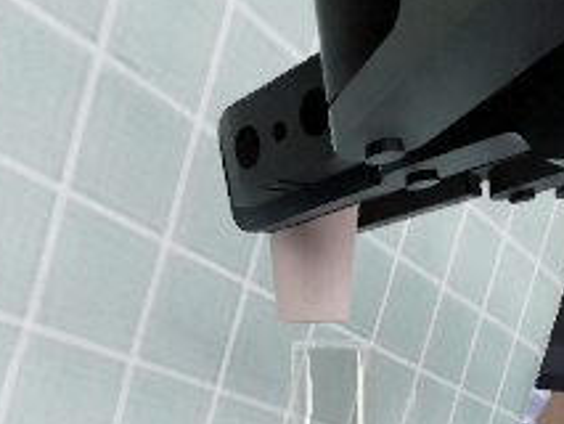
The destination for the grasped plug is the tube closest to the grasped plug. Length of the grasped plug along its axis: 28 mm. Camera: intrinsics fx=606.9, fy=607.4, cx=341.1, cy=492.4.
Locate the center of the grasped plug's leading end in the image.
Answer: (312, 321)
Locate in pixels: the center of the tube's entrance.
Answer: (334, 342)
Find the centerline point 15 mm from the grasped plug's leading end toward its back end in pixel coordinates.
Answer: (312, 247)
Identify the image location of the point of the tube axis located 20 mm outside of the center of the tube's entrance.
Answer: (334, 246)
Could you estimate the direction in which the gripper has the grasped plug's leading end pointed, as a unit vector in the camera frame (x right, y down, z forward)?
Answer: [-0.01, 0.96, 0.29]
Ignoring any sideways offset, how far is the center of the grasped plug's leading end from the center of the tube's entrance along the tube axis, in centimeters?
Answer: 0.45 cm
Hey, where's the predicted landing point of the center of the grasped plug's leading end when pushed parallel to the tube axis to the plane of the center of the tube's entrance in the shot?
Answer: (312, 343)
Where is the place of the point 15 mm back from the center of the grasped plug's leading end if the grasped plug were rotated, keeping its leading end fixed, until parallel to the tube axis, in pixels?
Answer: (312, 247)
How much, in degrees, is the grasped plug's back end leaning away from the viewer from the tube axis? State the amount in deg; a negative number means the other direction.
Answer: 0
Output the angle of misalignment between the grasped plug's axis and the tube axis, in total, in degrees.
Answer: 0 deg
